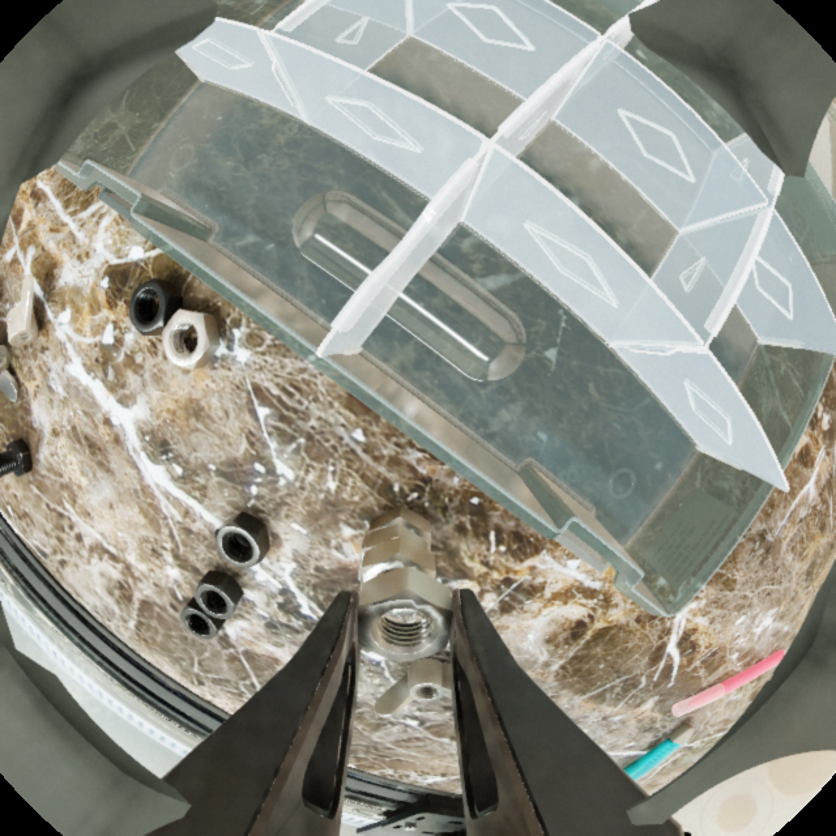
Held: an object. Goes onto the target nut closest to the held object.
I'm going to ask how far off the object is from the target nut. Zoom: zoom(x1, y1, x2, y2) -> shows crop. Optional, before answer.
zoom(310, 460, 520, 670)
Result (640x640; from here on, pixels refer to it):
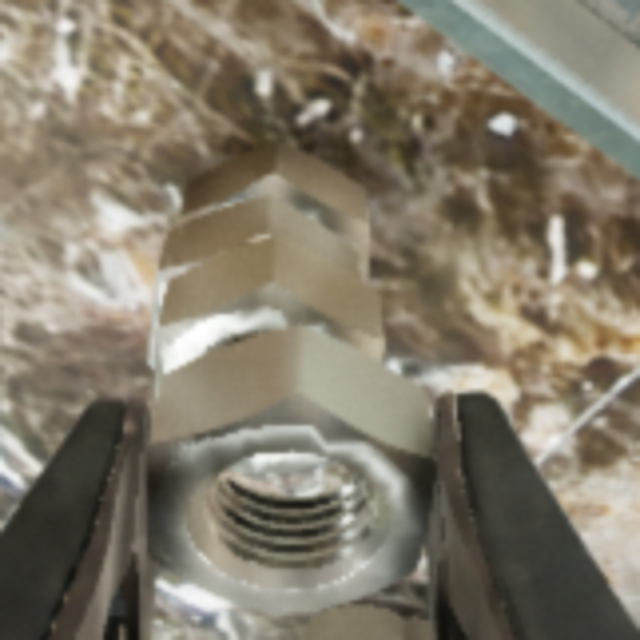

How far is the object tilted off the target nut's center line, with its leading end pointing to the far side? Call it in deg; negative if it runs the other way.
-1

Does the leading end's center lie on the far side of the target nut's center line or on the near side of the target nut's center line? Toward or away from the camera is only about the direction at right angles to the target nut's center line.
Near side

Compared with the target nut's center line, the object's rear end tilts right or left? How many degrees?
0°
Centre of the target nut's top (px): (266, 395)
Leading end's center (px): (289, 434)
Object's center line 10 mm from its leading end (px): (288, 505)
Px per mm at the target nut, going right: 9.6
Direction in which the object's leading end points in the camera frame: [-0.02, -0.20, 0.98]
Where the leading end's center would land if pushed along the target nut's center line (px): (292, 351)
